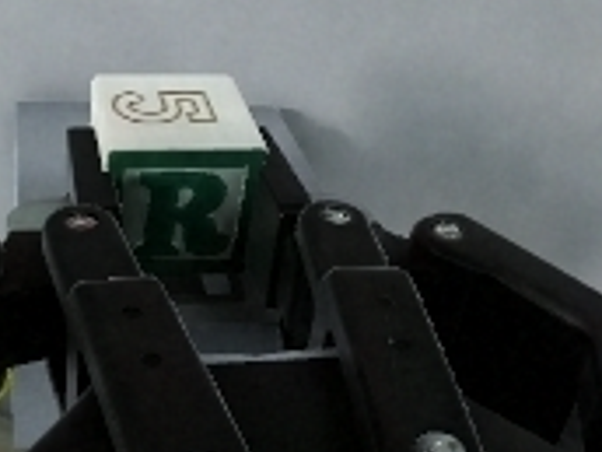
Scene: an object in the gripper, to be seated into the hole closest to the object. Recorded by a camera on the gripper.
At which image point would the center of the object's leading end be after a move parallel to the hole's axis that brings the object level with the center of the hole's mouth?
[160, 245]

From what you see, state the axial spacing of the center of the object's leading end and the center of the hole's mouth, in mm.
3.4

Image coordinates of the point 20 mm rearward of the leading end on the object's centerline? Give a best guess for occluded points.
[170, 152]

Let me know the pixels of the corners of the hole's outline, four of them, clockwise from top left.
[70, 207], [203, 208], [232, 293], [79, 294]

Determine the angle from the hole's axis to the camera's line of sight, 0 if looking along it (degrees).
54

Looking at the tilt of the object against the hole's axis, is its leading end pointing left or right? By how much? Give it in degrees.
1 degree right

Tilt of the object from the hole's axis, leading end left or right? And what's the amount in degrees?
1 degree right

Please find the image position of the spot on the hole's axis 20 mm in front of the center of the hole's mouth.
[157, 168]

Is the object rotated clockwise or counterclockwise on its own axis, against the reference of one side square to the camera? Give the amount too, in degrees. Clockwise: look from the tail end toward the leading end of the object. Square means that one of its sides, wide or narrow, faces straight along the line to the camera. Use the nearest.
12 degrees counterclockwise

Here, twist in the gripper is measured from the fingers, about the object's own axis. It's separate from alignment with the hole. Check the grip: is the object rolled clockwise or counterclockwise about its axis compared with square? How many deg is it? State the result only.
0 degrees

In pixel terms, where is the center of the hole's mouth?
[147, 248]

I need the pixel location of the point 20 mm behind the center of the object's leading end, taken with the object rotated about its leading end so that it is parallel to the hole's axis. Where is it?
[173, 151]

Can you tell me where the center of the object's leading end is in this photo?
[162, 232]
